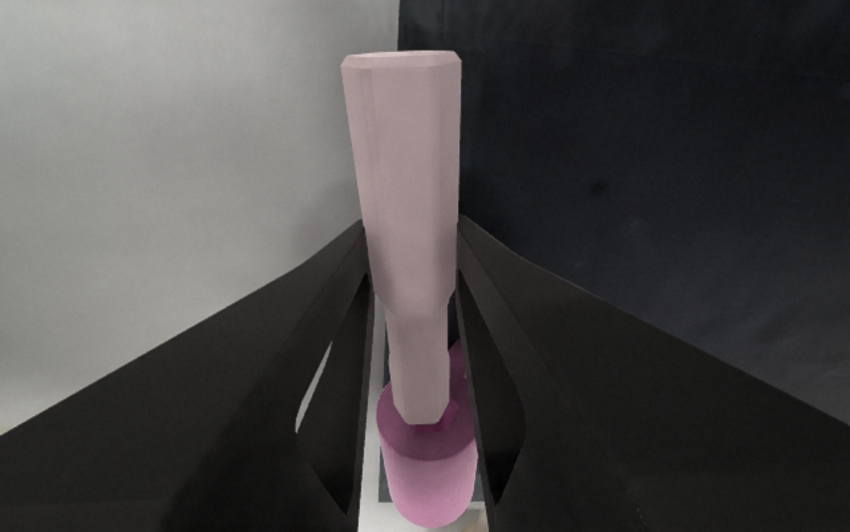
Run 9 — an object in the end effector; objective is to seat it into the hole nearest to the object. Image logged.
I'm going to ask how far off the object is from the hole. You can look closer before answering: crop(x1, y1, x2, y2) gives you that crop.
crop(290, 252, 570, 532)
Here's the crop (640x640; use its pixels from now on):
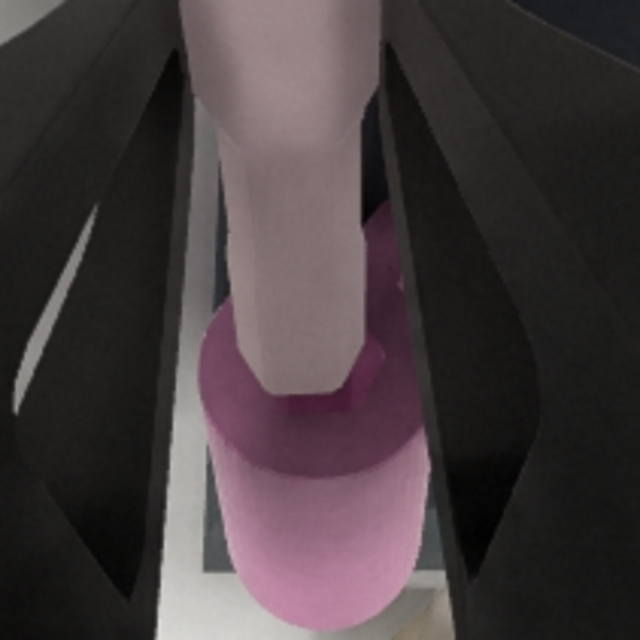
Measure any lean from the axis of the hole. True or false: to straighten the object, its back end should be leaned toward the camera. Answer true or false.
true
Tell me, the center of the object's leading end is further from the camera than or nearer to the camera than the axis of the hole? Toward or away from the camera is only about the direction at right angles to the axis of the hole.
nearer
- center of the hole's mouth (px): (318, 355)
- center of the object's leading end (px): (301, 345)
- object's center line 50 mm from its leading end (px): (286, 85)
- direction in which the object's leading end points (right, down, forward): [0.03, 0.83, 0.55]
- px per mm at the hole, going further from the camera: 5.6
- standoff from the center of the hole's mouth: 7.8 mm
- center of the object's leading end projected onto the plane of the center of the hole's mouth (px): (303, 374)
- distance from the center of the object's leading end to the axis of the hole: 4.1 mm
